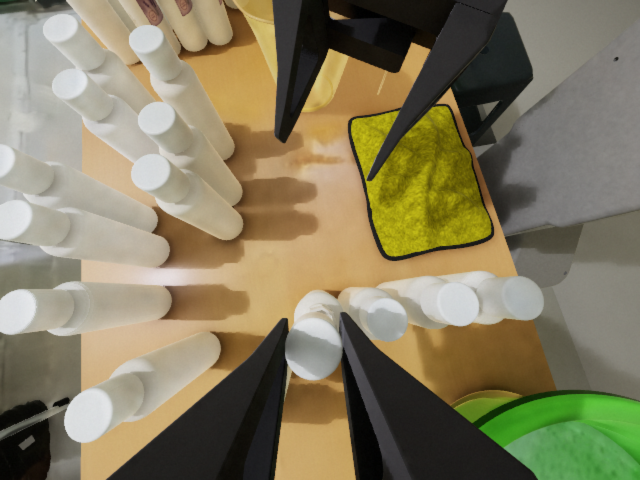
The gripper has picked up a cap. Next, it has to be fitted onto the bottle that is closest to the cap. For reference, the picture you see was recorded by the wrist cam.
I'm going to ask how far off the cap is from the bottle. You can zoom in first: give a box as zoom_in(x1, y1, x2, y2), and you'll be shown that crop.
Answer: zoom_in(250, 290, 350, 390)
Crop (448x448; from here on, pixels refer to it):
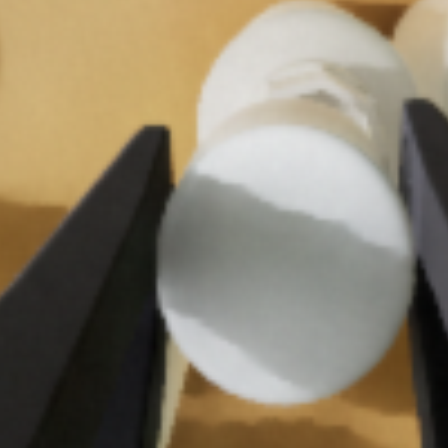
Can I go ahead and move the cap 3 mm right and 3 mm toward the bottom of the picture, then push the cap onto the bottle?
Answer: No. That move goes the wrong way. Move the cap 3 mm right and 3 mm toward the top of the picture. Then slide it straight on.
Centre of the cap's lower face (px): x=288, y=211
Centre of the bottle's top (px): x=314, y=155
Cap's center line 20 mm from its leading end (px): x=285, y=256
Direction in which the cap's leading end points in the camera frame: [-0.01, 0.20, 0.98]
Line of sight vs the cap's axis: 11 deg
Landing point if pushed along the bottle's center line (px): x=288, y=182
